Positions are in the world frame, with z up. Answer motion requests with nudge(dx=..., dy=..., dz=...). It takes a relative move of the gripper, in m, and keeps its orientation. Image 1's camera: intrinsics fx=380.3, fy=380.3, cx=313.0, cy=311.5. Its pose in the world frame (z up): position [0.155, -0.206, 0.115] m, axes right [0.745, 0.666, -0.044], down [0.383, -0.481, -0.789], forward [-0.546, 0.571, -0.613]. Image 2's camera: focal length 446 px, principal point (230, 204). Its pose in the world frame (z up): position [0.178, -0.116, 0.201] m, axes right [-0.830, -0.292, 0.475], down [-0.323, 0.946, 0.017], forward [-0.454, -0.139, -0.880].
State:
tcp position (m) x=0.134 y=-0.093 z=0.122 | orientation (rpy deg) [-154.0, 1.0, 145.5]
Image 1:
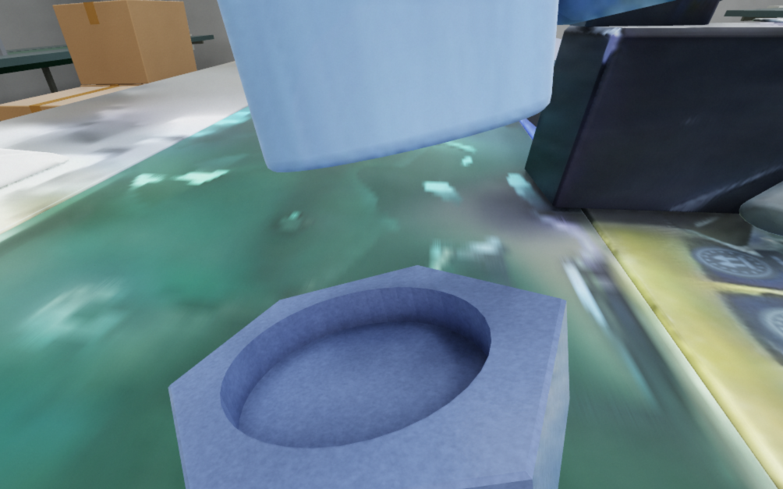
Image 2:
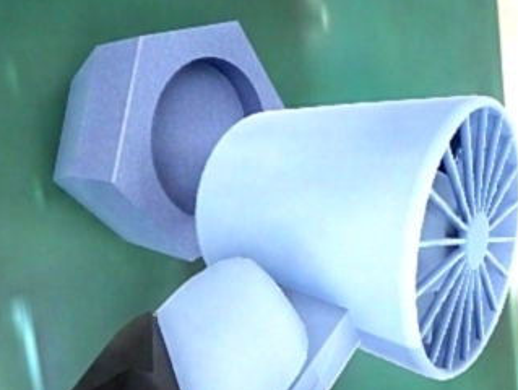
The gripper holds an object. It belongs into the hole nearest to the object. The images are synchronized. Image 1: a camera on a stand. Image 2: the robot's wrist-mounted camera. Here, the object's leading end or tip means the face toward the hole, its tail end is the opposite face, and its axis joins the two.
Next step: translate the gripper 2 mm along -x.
nudge(dx=-0.002, dy=0.000, dz=0.000)
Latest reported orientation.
[-154.0, 1.0, 145.5]
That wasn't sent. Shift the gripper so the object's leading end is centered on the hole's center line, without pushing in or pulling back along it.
nudge(dx=-0.007, dy=-0.022, dz=-0.002)
